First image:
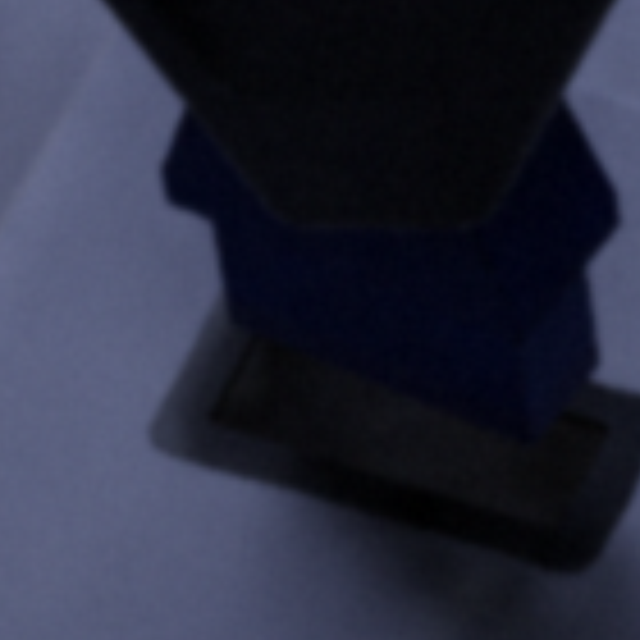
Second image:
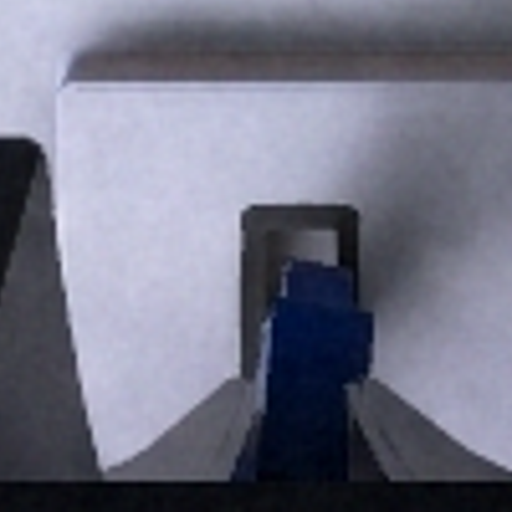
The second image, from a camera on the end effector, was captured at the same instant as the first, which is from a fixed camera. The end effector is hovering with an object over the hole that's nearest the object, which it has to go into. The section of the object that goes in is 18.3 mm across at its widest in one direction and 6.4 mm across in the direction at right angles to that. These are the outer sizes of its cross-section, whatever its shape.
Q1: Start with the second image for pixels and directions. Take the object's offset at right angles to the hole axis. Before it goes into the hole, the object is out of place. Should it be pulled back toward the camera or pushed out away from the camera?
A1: Pushed out
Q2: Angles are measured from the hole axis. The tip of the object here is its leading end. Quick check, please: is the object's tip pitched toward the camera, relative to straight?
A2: Yes
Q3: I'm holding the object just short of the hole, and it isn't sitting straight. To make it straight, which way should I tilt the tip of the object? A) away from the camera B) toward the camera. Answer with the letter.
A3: A
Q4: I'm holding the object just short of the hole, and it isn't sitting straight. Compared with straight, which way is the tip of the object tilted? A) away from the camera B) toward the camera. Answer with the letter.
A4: B
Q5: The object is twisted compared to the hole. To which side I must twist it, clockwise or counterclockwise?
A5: Counterclockwise
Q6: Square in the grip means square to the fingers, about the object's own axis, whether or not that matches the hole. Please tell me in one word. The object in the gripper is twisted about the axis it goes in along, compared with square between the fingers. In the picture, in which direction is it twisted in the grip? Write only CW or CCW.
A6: CW
